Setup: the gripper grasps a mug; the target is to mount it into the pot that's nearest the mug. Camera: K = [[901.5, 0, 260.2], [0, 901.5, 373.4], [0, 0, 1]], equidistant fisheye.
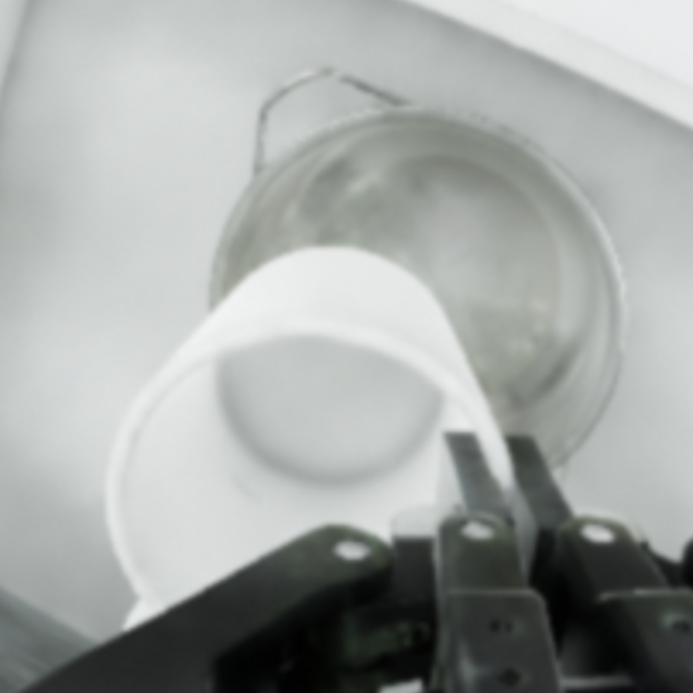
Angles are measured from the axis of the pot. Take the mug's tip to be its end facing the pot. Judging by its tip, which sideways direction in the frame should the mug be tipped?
Right
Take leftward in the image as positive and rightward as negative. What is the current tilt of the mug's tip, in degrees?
10°
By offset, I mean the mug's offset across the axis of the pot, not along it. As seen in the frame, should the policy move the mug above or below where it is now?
Above
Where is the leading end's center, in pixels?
(331, 370)
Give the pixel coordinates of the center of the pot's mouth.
(411, 322)
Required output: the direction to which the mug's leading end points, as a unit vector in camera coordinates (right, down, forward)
[0.12, -0.32, 0.94]
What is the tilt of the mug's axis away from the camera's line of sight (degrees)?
18 degrees
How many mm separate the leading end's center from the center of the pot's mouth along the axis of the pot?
Can't tell exactly from this far: about 25 to 51 mm. A closer look would settle it.
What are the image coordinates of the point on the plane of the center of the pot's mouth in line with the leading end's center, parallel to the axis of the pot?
(354, 341)
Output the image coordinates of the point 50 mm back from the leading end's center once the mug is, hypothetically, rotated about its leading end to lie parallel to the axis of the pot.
(276, 441)
